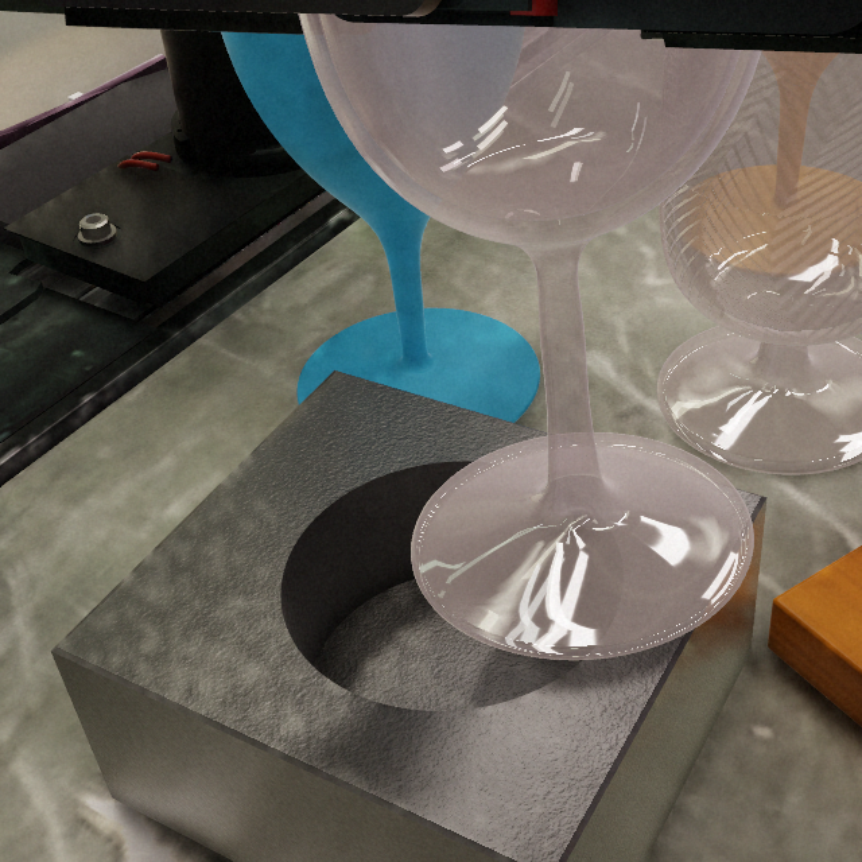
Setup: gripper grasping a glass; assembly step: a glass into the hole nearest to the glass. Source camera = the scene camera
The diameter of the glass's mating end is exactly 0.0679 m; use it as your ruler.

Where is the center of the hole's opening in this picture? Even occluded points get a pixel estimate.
(450, 573)
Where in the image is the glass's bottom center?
(579, 540)
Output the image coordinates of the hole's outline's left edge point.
(281, 583)
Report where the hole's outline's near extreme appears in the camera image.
(452, 710)
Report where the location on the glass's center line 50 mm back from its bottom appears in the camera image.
(561, 326)
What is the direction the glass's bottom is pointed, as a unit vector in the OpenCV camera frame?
[0.13, 0.81, 0.57]
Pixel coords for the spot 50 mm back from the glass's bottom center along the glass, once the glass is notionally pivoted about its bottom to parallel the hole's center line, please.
(575, 337)
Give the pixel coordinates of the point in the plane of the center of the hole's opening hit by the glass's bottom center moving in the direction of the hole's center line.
(579, 558)
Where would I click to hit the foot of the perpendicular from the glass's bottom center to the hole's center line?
(448, 556)
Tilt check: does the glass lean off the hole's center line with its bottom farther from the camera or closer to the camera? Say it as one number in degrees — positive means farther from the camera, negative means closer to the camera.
-4
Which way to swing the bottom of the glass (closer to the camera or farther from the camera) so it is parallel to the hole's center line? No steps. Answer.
farther
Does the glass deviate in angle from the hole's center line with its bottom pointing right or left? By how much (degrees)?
right, 2°
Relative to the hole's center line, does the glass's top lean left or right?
left
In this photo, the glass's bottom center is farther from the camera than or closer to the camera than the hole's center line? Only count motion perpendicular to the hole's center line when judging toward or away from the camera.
farther
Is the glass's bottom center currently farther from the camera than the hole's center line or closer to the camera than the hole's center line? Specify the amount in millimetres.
farther, 2.1 mm
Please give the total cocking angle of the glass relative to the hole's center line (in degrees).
5°
